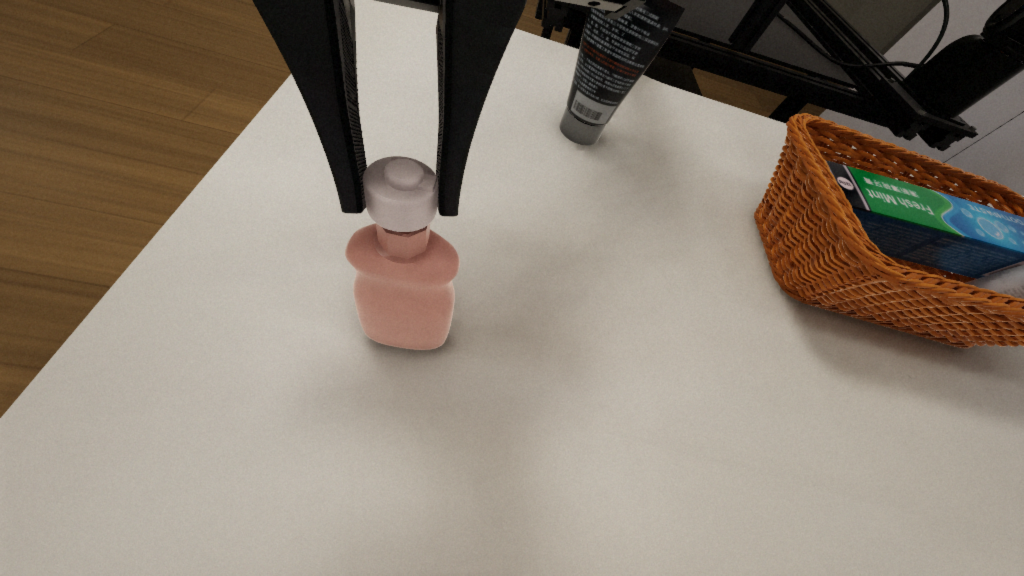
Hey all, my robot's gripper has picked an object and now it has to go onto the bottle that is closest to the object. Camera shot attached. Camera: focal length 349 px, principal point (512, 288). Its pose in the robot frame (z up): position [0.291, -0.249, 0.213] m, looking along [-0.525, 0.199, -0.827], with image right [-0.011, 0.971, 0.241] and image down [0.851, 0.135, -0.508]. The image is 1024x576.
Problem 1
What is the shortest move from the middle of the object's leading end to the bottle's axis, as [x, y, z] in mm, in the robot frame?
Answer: [3.0, 0.8, 0.0]
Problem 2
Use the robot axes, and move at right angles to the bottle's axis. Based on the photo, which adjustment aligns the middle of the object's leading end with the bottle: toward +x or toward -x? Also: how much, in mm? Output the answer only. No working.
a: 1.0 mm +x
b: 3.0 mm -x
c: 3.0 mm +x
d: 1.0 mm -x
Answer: c
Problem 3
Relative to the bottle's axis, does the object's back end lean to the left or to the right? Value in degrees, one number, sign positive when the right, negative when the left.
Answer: 0
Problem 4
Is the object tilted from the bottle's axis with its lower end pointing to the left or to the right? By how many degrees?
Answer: 0°
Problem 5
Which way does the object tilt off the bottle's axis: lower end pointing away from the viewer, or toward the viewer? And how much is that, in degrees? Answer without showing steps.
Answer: 3° toward
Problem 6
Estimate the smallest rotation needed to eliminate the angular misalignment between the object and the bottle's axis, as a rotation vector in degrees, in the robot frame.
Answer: [-1, 3, 0]
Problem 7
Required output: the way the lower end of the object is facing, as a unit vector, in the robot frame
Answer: [0.05, 0.01, -1.00]
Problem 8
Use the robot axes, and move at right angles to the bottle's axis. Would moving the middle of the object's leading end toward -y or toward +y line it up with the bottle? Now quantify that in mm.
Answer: 0.8 mm +y
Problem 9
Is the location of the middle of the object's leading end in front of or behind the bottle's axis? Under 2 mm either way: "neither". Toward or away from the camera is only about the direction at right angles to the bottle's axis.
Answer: Behind
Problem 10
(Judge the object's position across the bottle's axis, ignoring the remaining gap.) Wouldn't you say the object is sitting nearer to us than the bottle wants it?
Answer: No
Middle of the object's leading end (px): (402, 208)
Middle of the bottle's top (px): (403, 216)
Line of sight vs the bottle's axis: 42°
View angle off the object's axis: 46°
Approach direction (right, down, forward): [-0.24, 0.51, 0.83]
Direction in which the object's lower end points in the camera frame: [-0.23, 0.55, 0.80]
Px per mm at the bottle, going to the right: 2.8
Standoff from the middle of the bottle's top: 1.0 mm
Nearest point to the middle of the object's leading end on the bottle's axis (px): (403, 214)
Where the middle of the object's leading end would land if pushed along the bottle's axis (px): (402, 210)
